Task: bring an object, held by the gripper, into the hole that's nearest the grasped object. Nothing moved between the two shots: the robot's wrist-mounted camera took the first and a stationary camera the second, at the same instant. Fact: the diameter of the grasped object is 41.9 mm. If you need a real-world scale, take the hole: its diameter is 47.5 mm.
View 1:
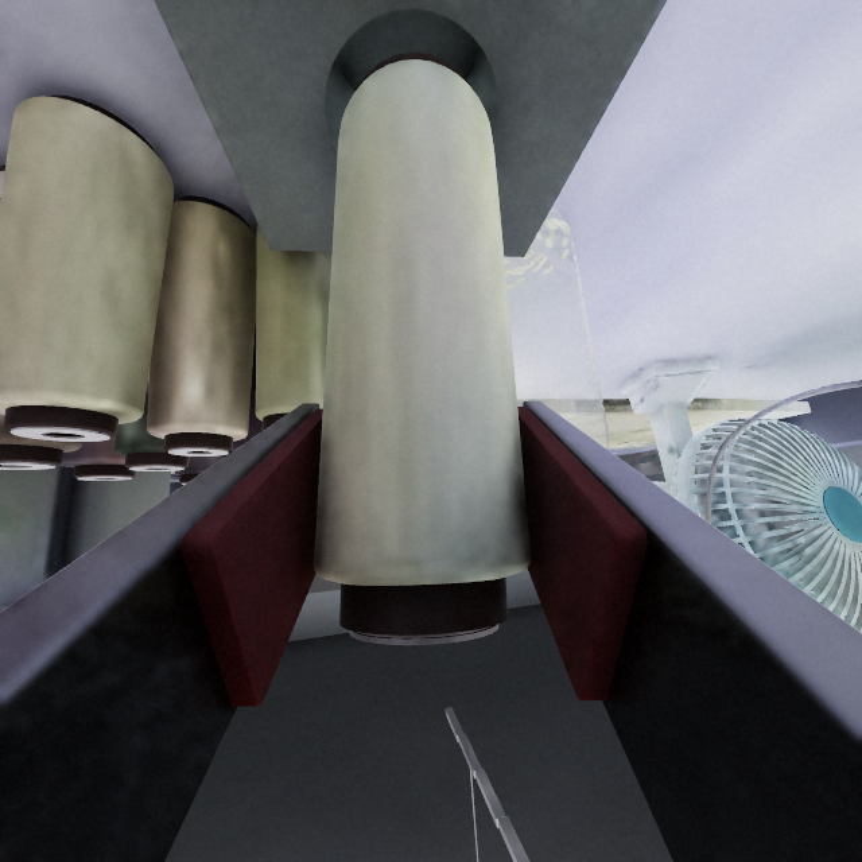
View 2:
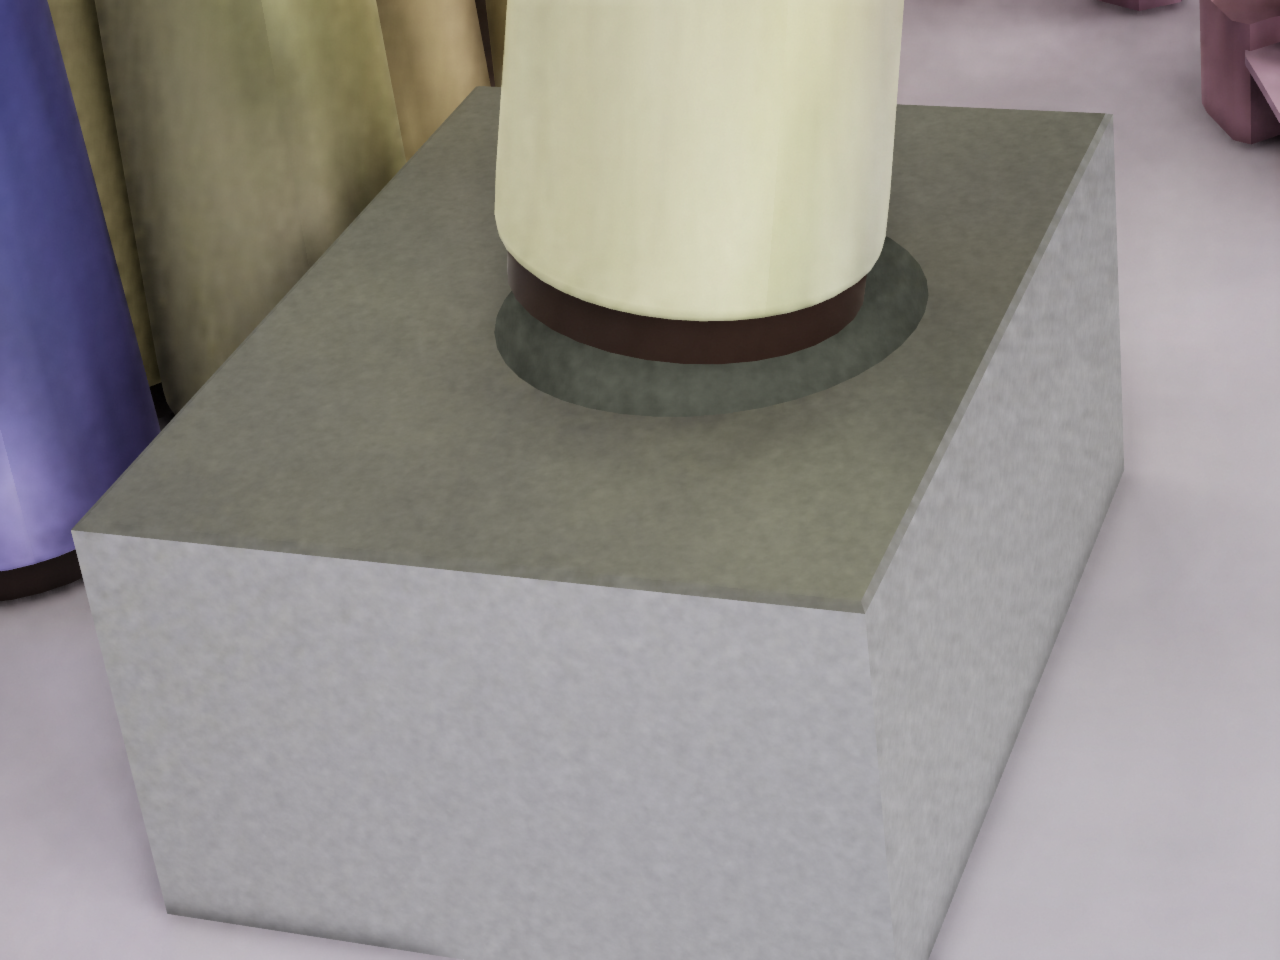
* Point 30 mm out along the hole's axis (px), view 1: (419, 219)
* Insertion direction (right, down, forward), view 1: [-0.07, -0.98, 0.19]
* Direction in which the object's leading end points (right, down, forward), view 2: [-0.05, 0.85, 0.52]
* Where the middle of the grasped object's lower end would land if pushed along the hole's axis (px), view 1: (415, 136)
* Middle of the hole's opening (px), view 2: (710, 306)
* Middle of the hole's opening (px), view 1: (413, 128)
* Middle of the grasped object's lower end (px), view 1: (416, 147)
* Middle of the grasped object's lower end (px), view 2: (686, 277)
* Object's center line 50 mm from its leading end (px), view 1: (420, 285)
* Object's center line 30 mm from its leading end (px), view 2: (702, 18)
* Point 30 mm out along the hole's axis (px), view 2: (681, 52)
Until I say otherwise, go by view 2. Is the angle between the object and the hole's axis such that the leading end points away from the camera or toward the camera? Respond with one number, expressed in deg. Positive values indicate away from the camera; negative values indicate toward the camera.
0
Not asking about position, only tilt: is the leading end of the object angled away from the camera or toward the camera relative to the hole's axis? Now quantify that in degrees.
0 degrees
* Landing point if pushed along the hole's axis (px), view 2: (689, 308)
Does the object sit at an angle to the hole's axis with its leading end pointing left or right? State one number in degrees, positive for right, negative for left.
-9
